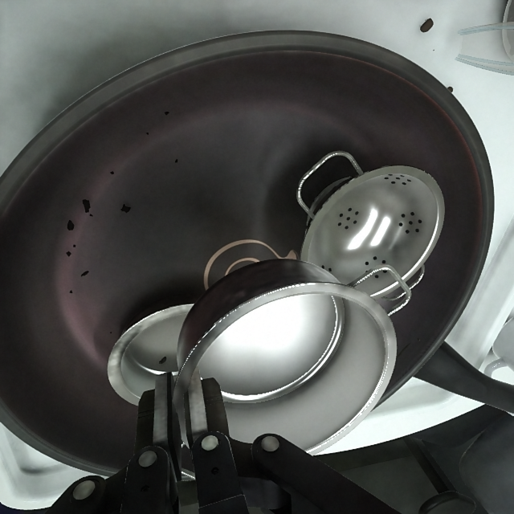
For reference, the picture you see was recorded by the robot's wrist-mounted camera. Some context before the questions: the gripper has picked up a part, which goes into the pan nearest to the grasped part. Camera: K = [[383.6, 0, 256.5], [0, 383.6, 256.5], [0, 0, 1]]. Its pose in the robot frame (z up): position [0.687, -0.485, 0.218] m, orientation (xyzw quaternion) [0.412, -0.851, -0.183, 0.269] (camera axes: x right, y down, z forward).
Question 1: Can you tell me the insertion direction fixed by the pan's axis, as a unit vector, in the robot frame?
[0.00, 0.00, -1.00]
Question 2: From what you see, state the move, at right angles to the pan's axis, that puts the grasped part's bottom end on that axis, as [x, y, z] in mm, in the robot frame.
[-28.1, 2.1, 0.0]
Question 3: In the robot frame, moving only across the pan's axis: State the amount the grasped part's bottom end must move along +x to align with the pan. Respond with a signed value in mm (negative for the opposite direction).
-28.1
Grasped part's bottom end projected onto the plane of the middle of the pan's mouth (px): [250, 302]
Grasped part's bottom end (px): [266, 335]
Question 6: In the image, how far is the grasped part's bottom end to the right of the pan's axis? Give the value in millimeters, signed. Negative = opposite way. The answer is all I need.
-4.5
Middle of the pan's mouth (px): [272, 329]
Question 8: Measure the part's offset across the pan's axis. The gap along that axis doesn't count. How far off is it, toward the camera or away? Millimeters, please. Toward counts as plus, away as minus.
+27.8 mm
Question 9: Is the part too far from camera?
No
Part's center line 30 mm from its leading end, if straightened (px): [288, 382]
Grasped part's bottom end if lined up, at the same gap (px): [288, 362]
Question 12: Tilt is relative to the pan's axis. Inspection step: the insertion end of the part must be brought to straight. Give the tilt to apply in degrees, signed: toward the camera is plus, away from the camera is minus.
7°
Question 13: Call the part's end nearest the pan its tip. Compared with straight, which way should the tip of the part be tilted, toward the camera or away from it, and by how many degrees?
Toward the camera, 7°
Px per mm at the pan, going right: 1.7
